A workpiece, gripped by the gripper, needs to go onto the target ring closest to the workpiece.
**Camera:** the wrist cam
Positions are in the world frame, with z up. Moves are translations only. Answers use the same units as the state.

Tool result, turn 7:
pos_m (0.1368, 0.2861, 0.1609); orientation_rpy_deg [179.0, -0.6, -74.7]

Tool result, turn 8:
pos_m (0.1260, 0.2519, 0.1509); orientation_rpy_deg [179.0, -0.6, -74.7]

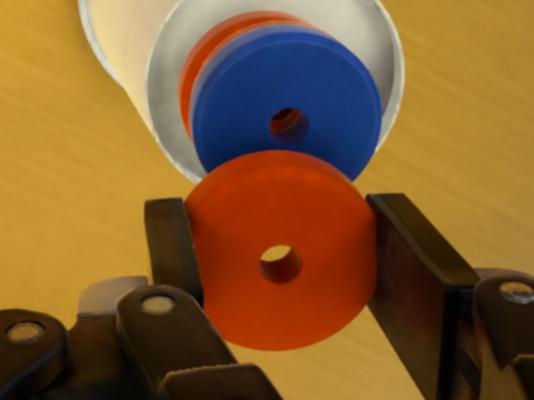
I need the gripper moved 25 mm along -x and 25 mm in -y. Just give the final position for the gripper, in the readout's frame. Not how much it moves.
(0.1010, 0.2269, 0.1509)
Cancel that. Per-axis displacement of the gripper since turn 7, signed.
(-0.0108, -0.0342, -0.0100)
